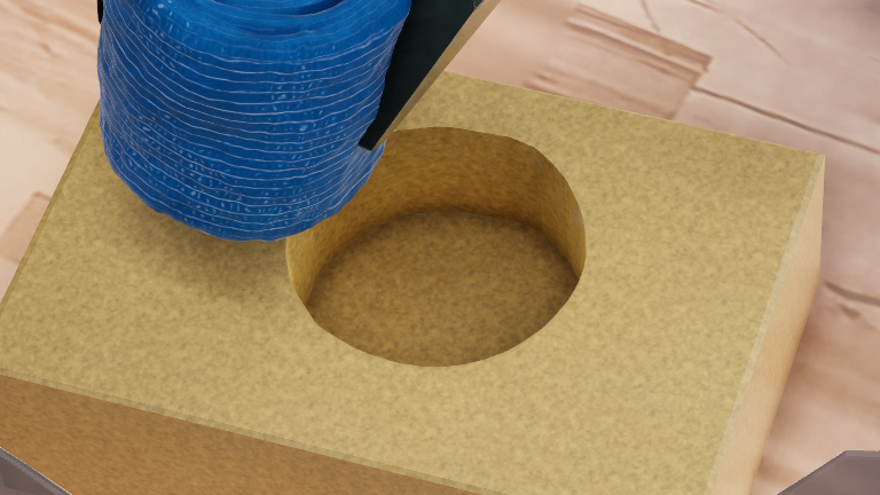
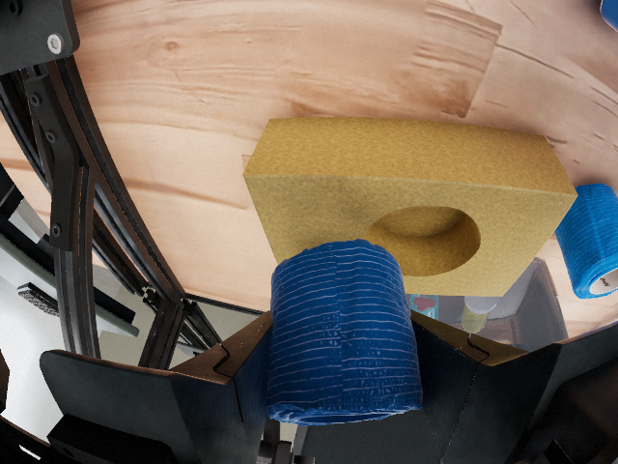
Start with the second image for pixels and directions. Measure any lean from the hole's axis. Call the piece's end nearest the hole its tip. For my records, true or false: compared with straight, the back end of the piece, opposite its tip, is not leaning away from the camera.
True
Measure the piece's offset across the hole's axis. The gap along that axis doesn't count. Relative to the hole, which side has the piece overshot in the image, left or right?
Left
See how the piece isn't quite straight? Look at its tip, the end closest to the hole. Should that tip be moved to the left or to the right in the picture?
Right
